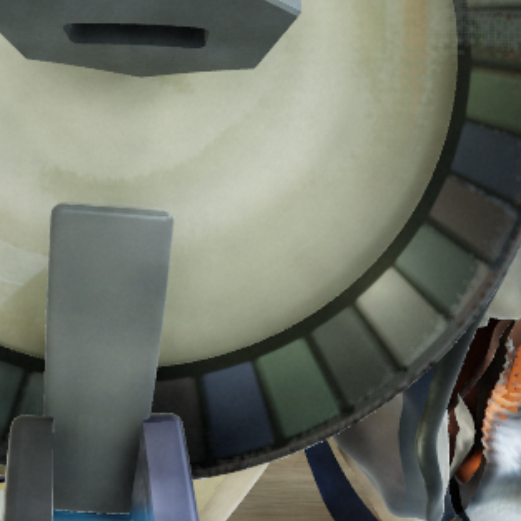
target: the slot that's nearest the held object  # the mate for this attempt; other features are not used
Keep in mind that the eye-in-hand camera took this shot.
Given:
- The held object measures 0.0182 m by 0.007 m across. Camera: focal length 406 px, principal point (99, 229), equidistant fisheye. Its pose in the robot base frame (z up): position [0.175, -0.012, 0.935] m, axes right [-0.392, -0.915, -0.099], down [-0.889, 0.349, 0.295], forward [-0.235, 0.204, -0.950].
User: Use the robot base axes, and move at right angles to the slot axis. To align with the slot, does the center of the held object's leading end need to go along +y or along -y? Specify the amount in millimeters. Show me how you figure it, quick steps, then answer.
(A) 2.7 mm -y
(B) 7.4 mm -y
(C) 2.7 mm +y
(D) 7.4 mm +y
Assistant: Move right ≈ 1.9 mm, along [-0.44, -0.90, -0.04]
Move to the far side ≈ -8.4 mm, along [-0.16, 0.12, -0.98]
y: 1.9 × -0.9 + -8.4 × 0.12 = -2.7 mm
=> A

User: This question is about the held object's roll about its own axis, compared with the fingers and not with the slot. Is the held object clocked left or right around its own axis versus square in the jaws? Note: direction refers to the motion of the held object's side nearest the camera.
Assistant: Left

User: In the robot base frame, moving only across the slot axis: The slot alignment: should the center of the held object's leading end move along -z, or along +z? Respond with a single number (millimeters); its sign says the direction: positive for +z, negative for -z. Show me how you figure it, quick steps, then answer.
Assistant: Move right ≈ 1.9 mm, along [-0.44, -0.90, -0.04]
Move to the far side ≈ -8.4 mm, along [-0.16, 0.12, -0.98]
z: 1.9 × -0.04 + -8.4 × -0.98 = 8.2 mm
=> 8.2

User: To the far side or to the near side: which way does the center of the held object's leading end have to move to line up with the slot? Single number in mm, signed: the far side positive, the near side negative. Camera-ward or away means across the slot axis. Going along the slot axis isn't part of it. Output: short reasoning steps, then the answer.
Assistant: Leading end at (113, 205), slot at (136, 35)
Gap along the axis ≈ 23.6 mm
Pushed straight in, it lands at (121, 53)
Its miss has a component of 19.4 px to the far side
Scale that way ≈ 2.32 px/mm
Offset = 19.4 / 2.32 = 8.4 mm
=> -8.4

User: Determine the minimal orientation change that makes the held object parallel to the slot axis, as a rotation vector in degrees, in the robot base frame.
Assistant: [1, 3, 1]

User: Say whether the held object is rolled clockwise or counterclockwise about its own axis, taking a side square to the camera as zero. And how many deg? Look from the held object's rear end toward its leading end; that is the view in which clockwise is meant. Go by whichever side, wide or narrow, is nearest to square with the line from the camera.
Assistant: Clockwise, 2 degrees

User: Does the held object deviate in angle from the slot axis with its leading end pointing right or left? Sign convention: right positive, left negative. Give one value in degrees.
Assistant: 1

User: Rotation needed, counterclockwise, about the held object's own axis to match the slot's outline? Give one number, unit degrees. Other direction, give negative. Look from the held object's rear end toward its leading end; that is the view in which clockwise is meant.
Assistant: 7

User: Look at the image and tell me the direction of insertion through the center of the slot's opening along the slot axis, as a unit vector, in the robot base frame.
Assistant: [0.88, -0.42, -0.20]

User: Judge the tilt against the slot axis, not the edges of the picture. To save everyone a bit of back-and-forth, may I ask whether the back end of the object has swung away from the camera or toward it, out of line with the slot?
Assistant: Away

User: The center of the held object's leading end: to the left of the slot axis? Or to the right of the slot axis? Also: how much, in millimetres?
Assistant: Left, 1.9 mm

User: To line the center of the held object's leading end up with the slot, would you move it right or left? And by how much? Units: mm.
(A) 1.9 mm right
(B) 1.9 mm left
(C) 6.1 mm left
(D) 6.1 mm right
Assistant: A
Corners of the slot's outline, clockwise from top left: (60, 23), (211, 28), (203, 49), (72, 44)
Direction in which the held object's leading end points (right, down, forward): [0.07, -0.98, -0.16]
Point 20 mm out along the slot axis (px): (128, 182)
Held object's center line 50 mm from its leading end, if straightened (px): (94, 477)
